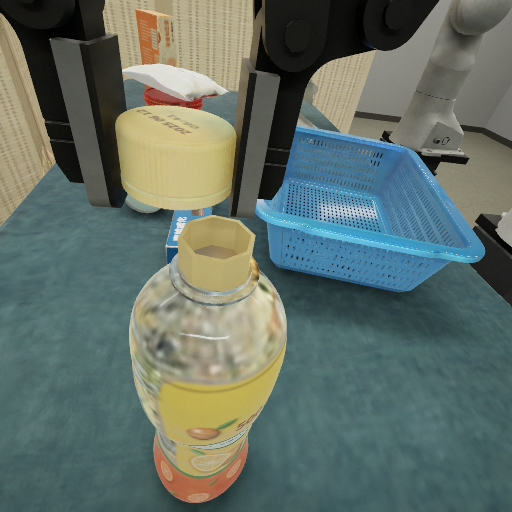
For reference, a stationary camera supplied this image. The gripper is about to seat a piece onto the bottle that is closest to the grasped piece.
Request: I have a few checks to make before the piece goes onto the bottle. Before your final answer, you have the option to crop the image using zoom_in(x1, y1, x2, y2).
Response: zoom_in(30, 60, 290, 320)
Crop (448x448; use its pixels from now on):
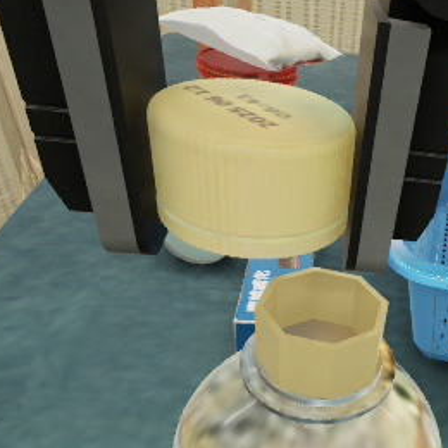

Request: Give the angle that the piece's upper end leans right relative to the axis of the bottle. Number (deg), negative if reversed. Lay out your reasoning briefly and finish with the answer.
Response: Leading end at (257, 210)
10 mm back along its center line: (256, 152)
If it were straight, that would be at (255, 152)
The difference has a component of 0.8 px right
At about 6.62 px/mm, that's 0.8 / 6.62 = 0.1 mm
Its upper end leans asin(0.1 / 10) = 1° that way, so its leading end points left
Answer: 1

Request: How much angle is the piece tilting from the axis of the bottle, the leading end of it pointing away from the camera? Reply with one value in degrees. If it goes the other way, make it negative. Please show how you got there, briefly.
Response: Leading end at (257, 210)
10 mm back along its center line: (256, 152)
If it were straight, that would be at (255, 152)
The difference has a component of 0.1 px farther from the camera
At about 2.53 px/mm, that's 0.1 / 2.53 = 0.0 mm
Its upper end leans asin(0.0 / 10) = 0° that way
Answer: 0

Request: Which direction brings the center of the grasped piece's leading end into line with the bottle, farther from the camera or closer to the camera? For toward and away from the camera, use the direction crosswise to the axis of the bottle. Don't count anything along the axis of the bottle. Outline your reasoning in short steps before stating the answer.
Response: Leading end at (257, 210), bottle at (324, 304)
Gap along the axis ≈ 17.0 mm
Pushed straight on, it lands at (259, 291)
Its miss has a component of 10.1 px farther from the camera
Scale that way ≈ 3.16 px/mm
Offset = 10.1 / 3.16 = 3.2 mm
Answer: closer

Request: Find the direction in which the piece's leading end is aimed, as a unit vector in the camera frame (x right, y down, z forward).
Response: [-0.15, 0.75, 0.64]

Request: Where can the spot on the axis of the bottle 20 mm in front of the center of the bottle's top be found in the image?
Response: (331, 208)
